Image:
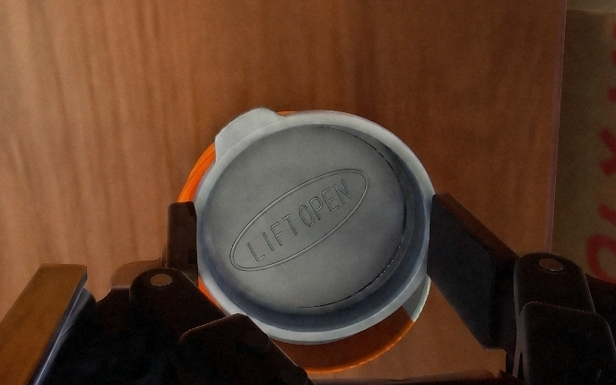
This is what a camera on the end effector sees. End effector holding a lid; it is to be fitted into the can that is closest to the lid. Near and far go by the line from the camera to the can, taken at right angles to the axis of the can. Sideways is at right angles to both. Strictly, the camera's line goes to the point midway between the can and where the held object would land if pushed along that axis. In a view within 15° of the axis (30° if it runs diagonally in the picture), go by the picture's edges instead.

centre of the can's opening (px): (323, 278)
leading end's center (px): (306, 218)
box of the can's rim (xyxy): [219, 180, 428, 370]
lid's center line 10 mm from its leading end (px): (314, 234)
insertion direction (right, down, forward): [-0.03, -0.23, 0.97]
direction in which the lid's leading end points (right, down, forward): [-0.02, -0.23, 0.97]
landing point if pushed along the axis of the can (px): (305, 215)

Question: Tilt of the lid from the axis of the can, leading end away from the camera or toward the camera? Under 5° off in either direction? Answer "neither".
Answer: neither

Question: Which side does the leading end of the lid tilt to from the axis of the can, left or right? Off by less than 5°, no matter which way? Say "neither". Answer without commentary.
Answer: neither

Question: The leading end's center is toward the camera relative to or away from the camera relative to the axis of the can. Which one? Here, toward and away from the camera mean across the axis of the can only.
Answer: toward

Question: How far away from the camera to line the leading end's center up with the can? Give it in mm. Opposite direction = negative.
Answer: +20.7
